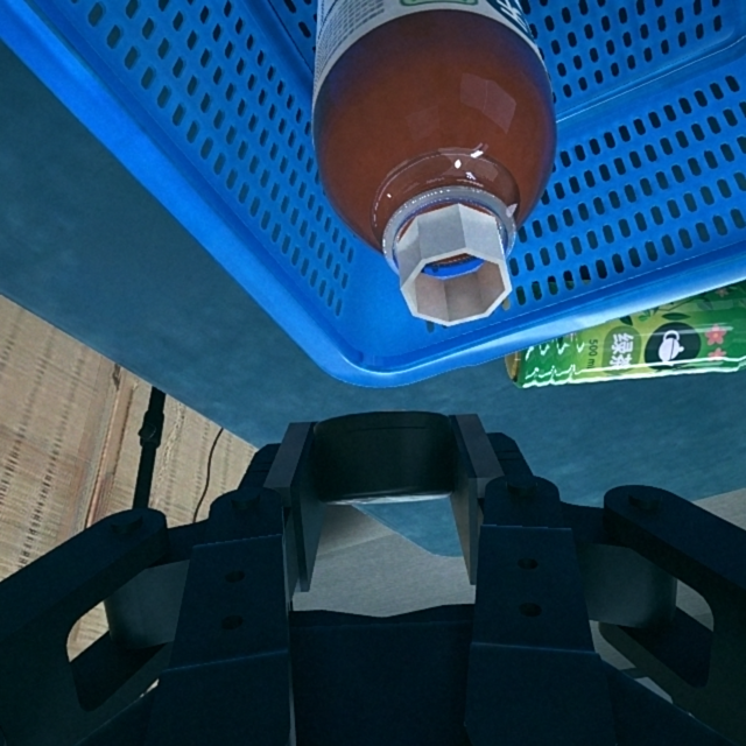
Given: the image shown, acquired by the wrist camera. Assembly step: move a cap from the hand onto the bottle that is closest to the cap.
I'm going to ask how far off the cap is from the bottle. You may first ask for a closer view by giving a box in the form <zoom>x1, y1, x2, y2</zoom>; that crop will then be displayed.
<zoom>170, 130, 600, 560</zoom>
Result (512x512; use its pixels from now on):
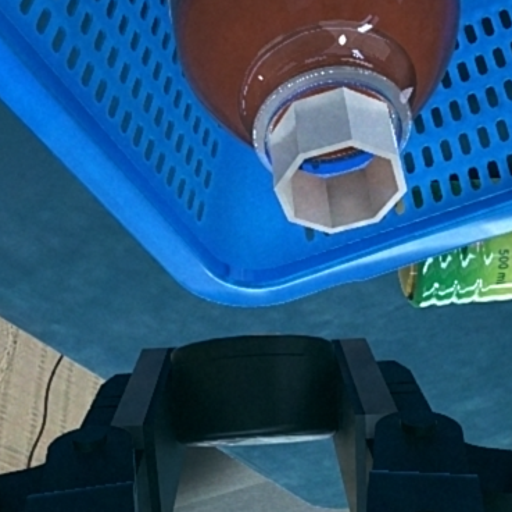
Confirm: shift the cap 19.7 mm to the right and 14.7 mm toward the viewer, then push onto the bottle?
No. Tilt the cap's back end 22 degrees toward the viewer, pivoting on its leading end. Then make that move, and slide it straight on.
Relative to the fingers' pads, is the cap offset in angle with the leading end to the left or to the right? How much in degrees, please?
left, 1 degree
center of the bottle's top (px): (341, 190)
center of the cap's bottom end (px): (252, 348)
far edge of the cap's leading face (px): (259, 360)
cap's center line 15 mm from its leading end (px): (257, 429)
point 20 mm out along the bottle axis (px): (354, 274)
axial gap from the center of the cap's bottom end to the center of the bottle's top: 23.9 mm
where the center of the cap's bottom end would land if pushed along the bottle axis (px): (246, 249)
